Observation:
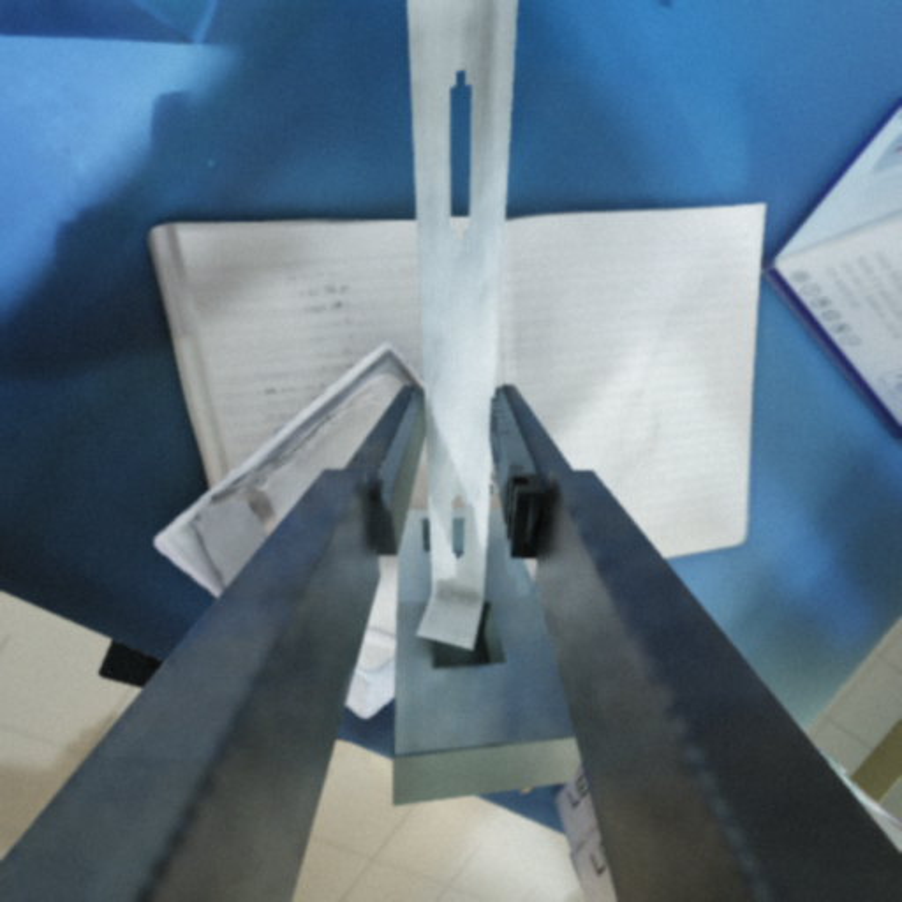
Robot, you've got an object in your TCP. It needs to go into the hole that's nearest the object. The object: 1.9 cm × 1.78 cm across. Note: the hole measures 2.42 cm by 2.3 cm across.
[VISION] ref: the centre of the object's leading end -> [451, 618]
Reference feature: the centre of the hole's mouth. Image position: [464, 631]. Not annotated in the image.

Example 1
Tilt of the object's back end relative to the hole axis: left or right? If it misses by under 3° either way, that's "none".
Left

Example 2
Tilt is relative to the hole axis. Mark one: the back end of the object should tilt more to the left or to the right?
right

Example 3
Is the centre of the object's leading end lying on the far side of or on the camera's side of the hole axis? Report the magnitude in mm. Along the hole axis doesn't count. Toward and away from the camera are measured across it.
Far side, 0.9 mm

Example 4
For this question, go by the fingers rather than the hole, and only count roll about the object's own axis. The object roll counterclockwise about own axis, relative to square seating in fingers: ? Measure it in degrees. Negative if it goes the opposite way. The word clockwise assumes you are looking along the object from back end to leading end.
-14

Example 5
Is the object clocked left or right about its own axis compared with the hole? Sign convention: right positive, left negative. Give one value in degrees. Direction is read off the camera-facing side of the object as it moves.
-22

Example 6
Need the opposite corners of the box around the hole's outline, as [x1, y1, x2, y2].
[427, 601, 506, 668]

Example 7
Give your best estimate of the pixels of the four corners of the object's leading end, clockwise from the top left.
[433, 591], [483, 603], [473, 649], [416, 635]

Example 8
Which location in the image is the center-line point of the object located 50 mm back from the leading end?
[450, 499]

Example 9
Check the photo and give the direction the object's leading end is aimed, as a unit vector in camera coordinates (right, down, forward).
[0.01, 0.89, 0.45]

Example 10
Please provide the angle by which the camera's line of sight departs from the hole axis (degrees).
35°

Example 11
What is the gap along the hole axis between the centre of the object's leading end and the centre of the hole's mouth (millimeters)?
4.5 mm

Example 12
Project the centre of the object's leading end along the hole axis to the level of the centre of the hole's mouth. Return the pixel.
[450, 626]

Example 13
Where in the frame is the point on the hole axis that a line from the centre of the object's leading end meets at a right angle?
[465, 623]
